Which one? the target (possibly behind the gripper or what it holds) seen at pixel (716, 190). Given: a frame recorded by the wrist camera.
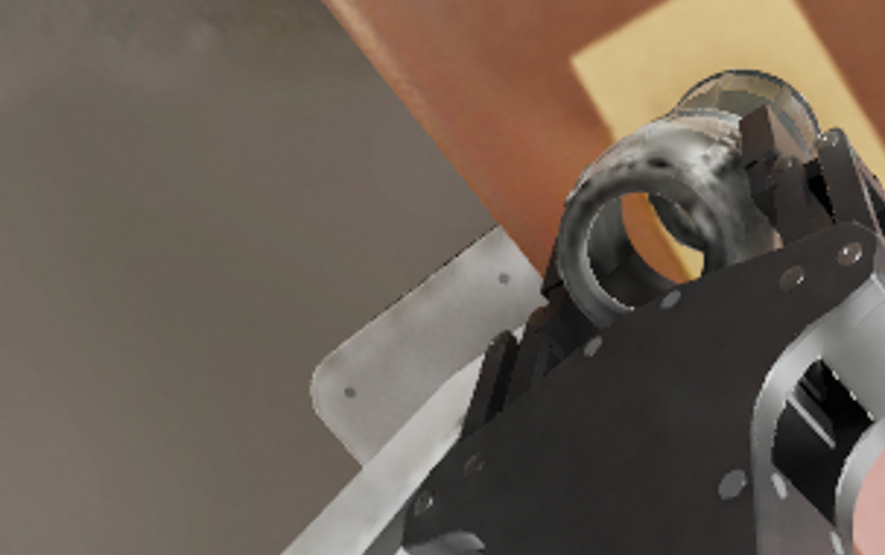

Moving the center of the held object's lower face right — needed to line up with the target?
Yes
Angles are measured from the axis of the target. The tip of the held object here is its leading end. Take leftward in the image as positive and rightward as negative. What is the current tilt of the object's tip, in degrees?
-3°
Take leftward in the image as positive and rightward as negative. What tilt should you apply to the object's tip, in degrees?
3°
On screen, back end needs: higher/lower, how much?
Lower, 6°
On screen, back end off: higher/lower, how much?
Higher, 6°
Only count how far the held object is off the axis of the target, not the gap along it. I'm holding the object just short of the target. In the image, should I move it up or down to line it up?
up
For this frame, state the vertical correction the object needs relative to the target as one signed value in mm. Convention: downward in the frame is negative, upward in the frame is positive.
+1.7 mm
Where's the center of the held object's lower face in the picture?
(701,206)
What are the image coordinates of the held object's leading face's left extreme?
(607,201)
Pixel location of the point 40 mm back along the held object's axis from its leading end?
(651,247)
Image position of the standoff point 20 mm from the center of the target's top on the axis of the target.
(700,216)
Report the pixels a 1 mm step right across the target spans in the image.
4.0
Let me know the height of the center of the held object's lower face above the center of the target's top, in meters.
0.0073 m
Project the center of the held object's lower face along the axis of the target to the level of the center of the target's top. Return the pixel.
(707,197)
